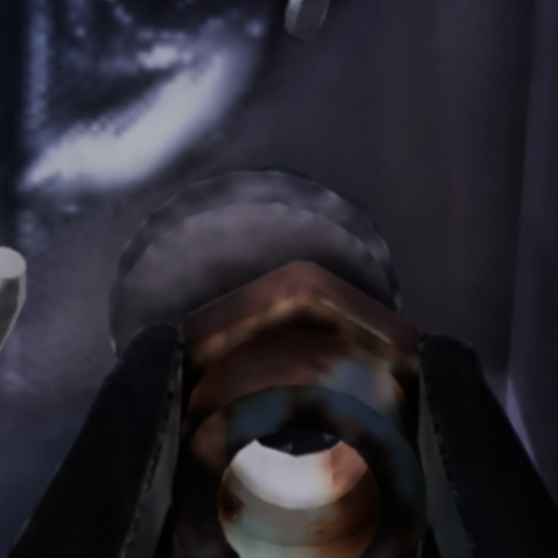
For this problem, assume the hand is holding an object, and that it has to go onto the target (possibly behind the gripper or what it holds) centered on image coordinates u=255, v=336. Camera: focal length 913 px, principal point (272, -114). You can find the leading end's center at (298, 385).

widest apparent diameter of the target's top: 285 px
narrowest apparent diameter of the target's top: 246 px
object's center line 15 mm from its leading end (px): (298, 496)
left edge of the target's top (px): (110, 344)
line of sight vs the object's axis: 34°
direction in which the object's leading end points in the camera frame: [0.03, -0.09, 1.00]
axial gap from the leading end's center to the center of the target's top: 0.3 cm
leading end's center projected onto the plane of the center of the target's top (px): (296, 365)
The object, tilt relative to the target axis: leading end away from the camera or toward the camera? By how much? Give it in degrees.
away, 7°
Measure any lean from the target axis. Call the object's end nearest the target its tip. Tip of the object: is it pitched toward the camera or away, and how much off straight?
Away, 7°
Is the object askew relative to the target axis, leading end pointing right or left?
right
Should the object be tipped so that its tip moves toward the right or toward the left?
Its tip should move toward the left.
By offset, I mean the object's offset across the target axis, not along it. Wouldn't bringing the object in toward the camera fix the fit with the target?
Yes
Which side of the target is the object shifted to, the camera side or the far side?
The far side, 4 mm.
